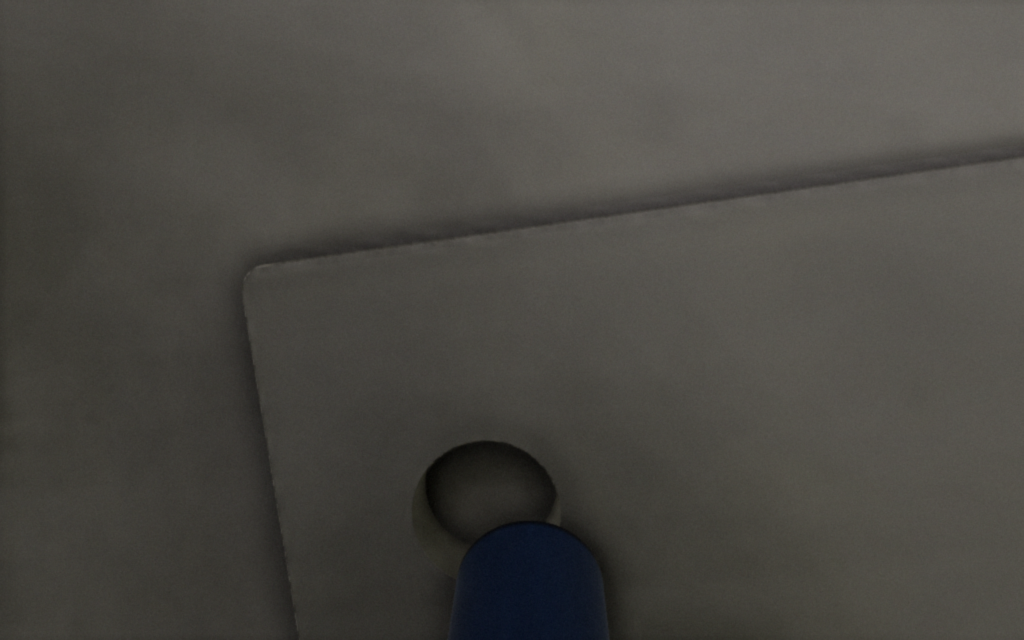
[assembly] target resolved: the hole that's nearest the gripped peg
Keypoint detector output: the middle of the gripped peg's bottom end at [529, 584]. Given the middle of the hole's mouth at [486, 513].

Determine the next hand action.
Tilt the gripped peg's back end 11.1° closer to the camera, pivoting on its leading end. Move the gripped peg 5.4 mm left and 6.1 mm closer to the camera. Then slide it straight in.

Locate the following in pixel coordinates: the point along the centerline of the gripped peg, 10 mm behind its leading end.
[528, 638]

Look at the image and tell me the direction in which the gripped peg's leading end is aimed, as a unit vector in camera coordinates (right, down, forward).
[0.03, -0.28, 0.96]

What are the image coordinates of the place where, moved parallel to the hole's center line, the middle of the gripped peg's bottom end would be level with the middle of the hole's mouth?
[529, 568]

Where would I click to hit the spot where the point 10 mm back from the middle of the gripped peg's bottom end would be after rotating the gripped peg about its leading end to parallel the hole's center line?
[529, 620]

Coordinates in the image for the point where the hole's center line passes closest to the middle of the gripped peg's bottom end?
[484, 526]
